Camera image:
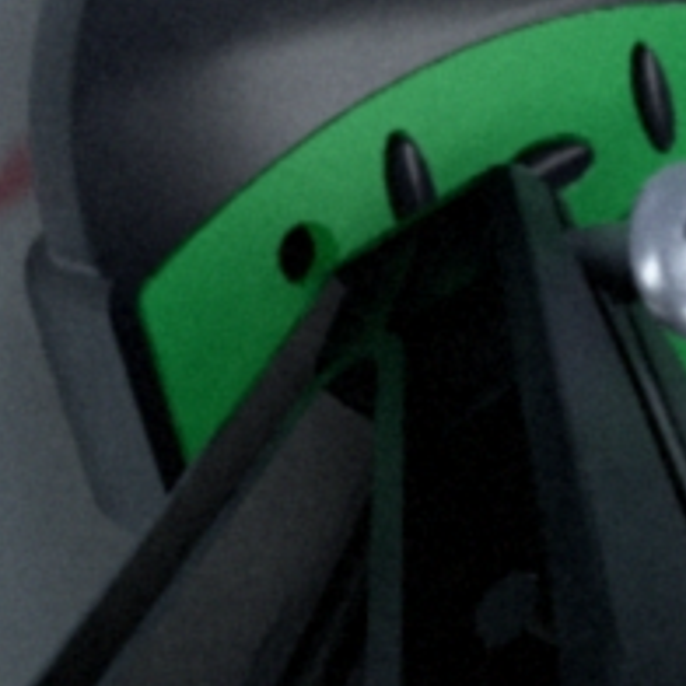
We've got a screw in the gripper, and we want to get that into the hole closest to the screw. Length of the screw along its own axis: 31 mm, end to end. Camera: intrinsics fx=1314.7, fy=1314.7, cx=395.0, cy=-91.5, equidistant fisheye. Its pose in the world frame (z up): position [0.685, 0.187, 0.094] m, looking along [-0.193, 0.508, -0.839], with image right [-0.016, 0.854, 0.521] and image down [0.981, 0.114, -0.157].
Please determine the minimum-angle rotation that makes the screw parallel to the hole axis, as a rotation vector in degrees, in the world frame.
[4, 9, 0]
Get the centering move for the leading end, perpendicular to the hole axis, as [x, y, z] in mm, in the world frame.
[-2.5, -0.4, 0.0]
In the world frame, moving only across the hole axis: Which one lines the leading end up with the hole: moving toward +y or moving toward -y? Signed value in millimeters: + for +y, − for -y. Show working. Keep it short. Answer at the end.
Move toward the bottom of the picture ≈ -2.4 mm, along [0.98, -0.18, 0.00]
Move further from the camera ≈ -0.9 mm, along [0.18, 0.98, 0.00]
y: -2.4 × -0.18 + -0.9 × 0.98 = -0.4 mm
Answer: -0.4
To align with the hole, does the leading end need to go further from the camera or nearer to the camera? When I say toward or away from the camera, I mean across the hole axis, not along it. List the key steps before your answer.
Leading end at (330, 299), hole at (308, 255)
Gap along the axis ≈ 2.1 mm
Pushed straight in, it lands at (314, 295)
Its miss has a component of 12.3 px further from the camera
Scale that way ≈ 14.27 px/mm
Offset = 12.3 / 14.27 = 0.9 mm
Answer: nearer
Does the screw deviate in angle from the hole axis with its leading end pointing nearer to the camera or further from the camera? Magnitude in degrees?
nearer, 2°
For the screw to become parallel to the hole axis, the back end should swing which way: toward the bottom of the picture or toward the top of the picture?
down
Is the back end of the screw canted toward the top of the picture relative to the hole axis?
yes
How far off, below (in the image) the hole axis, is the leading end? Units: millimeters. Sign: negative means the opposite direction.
2.4
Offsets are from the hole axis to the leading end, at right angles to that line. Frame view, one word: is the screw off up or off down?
down
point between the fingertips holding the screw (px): (478, 274)
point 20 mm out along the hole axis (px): (499, 282)
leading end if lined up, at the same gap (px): (325, 258)
